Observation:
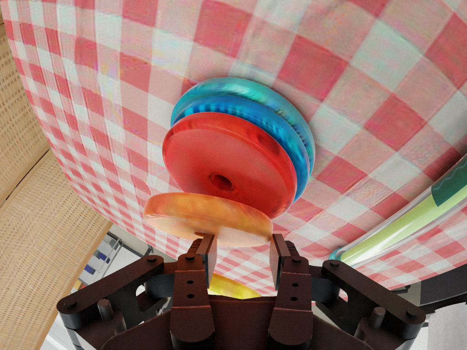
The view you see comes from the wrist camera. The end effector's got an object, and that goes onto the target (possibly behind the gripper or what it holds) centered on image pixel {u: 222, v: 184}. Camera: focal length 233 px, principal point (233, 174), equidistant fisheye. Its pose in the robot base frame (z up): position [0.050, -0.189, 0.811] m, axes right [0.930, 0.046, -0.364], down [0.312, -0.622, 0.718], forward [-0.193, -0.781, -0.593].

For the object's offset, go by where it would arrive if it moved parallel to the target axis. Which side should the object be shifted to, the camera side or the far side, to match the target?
The camera side, 13.8 mm.
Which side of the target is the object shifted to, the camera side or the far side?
The far side, 13.8 mm.
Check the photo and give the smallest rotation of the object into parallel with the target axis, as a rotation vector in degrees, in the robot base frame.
[-14, -13, 0]
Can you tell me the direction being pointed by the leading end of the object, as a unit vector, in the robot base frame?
[-0.23, 0.23, -0.95]
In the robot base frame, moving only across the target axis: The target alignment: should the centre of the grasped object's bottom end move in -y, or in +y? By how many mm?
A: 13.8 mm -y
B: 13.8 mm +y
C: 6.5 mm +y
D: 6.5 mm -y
B
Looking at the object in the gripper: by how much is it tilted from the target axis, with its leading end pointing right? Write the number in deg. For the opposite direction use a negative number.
-16
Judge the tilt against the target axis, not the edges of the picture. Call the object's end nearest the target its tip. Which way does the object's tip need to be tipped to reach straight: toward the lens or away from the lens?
Away from the lens, by 10°.
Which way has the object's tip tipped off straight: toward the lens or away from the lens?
Toward the lens, by 10°.
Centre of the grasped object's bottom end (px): (209, 214)
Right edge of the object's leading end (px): (267, 225)
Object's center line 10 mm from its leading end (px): (206, 228)
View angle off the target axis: 57°
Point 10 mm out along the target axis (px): (216, 195)
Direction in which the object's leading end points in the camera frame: [0.14, -0.89, 0.42]
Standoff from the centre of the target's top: 18.2 mm
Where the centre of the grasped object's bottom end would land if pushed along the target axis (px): (219, 194)
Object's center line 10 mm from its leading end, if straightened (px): (203, 226)
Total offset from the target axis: 13.9 mm
